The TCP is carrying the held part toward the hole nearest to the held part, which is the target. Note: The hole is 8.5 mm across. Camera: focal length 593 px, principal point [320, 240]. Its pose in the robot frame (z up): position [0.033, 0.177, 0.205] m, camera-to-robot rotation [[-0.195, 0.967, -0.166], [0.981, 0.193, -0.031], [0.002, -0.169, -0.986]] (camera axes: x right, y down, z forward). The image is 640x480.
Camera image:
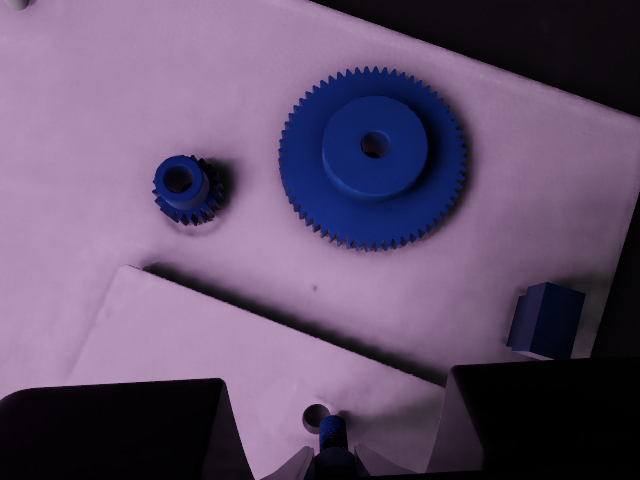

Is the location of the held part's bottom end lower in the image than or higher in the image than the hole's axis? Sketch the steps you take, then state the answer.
Leading end at [332, 426], hole at [317, 418]
Gap along the axis ≈ 4.1 mm
Pushed straight in, it lands at [332, 424]
Its miss has a component of 5.4 px toward the bottom of the picture
Scale that way ≈ 3.45 px/mm
Offset = 5.4 / 3.45 = 1.6 mm
So: Lower
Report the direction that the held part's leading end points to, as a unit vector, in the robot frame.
[-0.39, -0.09, -0.92]
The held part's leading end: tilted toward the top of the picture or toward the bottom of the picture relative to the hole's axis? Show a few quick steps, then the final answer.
Leading end at [332, 426]
20 mm back along its center line: [335, 467]
If it were straight, that would be at [334, 437]
The difference has a component of 31.8 px toward the bottom of the picture
At about 4.01 px/mm, that's 31.8 / 4.01 = 7.9 mm
Its back end leans asin(7.9 / 20) = 23° that way, so its leading end points toward the top of the picture
So: Up
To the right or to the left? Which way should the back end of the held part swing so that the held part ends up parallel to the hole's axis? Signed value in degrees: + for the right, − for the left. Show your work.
Leading end at [332, 426]
20 mm back along its center line: [335, 467]
If it were straight, that would be at [334, 437]
The difference has a component of 0.9 px to the right
At about 3.84 px/mm, that's 0.9 / 3.84 = 0.2 mm
Its back end leans asin(0.2 / 20) = 1° that way, so its leading end points to the left
So: -1
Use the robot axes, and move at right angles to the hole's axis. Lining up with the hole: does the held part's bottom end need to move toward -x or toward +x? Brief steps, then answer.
Move to the right ≈ -4.5 mm, along [-0.20, 0.98, 0.00]
Move toward the bottom of the picture ≈ -1.6 mm, along [0.98, 0.20, 0.00]
x: -4.5 × -0.2 + -1.6 × 0.98 = -0.7 mm
So: -x
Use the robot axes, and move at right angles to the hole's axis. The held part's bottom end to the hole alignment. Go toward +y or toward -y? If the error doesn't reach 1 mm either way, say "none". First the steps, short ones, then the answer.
Move to the right ≈ -4.5 mm, along [-0.20, 0.98, 0.00]
Move toward the bottom of the picture ≈ -1.6 mm, along [0.98, 0.20, 0.00]
y: -4.5 × 0.98 + -1.6 × 0.2 = -4.7 mm
So: -y
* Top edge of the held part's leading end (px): [332, 413]
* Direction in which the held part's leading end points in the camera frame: [-0.01, -0.24, 0.97]
